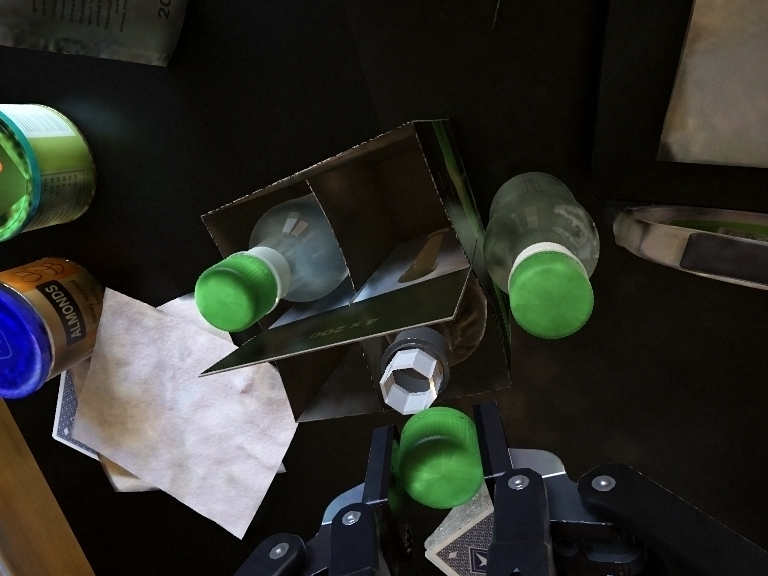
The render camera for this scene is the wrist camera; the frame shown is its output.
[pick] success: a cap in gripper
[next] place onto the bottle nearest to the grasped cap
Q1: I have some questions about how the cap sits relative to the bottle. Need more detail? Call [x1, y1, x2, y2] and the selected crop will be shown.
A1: [320, 300, 540, 520]
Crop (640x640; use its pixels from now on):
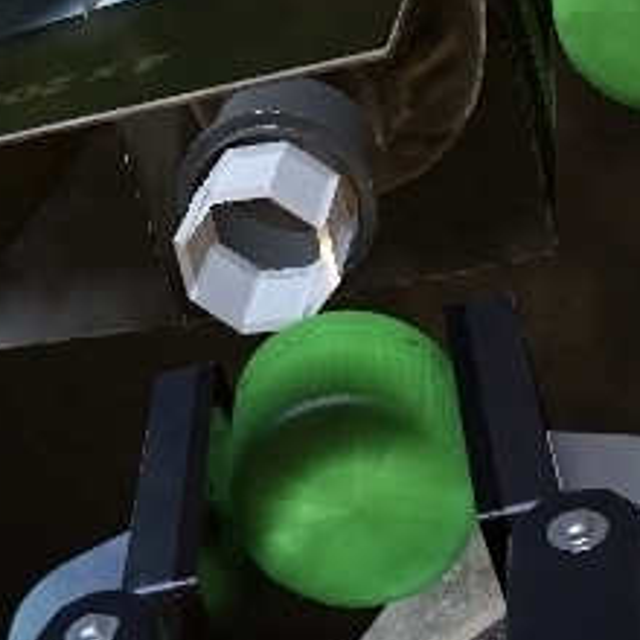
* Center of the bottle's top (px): (255, 260)
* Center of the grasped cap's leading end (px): (350, 413)
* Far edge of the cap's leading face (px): (322, 509)
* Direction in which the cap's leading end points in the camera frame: [0.08, -0.29, 0.95]
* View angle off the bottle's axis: 30.4°
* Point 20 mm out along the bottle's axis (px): (222, 349)
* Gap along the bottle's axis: 18 mm
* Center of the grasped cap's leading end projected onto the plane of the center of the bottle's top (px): (368, 330)
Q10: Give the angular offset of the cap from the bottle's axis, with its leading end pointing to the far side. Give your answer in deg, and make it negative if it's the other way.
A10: 3.2
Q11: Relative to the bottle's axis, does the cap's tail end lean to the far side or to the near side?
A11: Near side
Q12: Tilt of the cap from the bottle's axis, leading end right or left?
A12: Left
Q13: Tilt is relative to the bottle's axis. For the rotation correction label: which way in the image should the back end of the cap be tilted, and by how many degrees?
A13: Left, 7.5°
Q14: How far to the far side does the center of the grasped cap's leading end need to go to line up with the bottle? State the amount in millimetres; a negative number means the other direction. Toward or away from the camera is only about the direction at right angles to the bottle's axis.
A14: -4
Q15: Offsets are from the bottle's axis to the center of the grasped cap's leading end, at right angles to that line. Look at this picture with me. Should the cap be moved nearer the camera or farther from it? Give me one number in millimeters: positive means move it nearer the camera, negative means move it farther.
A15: +4 mm
